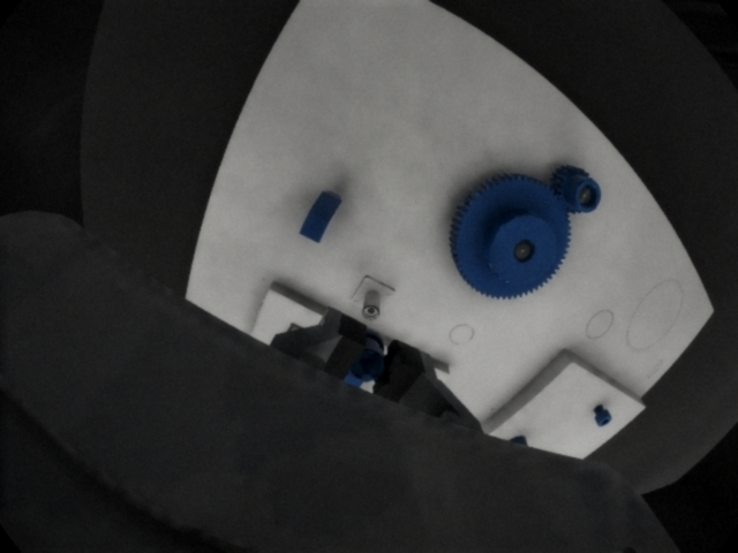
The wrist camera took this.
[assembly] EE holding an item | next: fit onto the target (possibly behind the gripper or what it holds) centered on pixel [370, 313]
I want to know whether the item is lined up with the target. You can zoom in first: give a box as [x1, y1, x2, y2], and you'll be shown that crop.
[280, 220, 470, 410]
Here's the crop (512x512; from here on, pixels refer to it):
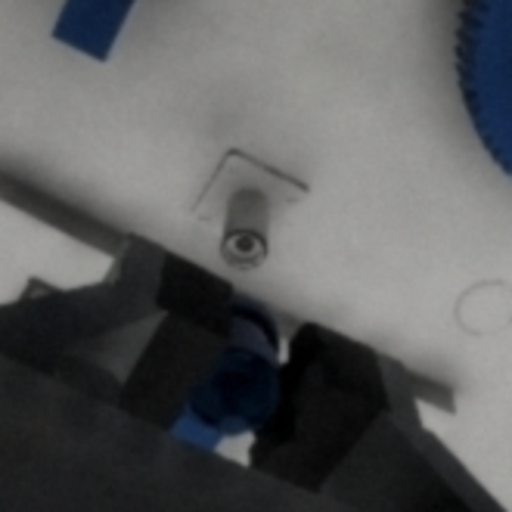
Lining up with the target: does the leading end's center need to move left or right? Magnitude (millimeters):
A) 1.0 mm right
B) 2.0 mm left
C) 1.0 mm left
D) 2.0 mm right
A
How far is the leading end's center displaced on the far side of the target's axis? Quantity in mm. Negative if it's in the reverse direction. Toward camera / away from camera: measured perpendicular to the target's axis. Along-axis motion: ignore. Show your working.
Leading end at (228, 337), target at (244, 250)
Gap along the axis ≈ 30.2 mm
Pushed straight on, it lands at (241, 226)
Its miss has a component of 23.6 px to the near side
Scale that way ≈ 4.75 px/mm
Offset = 23.6 / 4.75 = 5.0 mm
Final answer: -5.0
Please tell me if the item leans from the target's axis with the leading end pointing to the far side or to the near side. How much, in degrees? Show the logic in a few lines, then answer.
Leading end at (228, 337)
20 mm back along its center line: (231, 414)
If it were straight, that would be at (215, 438)
The difference has a component of 22.3 px to the near side
At about 5.51 px/mm, that's 22.3 / 5.51 = 4.0 mm
Its back end leans asin(4.0 / 20) = 12° that way, so its leading end points to the far side
Final answer: 12 deg to the far side
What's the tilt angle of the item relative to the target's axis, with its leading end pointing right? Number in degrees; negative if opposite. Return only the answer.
-4
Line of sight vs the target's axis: 34 deg
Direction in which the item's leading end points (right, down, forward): [-0.03, -0.27, 0.96]
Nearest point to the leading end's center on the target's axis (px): (231, 363)
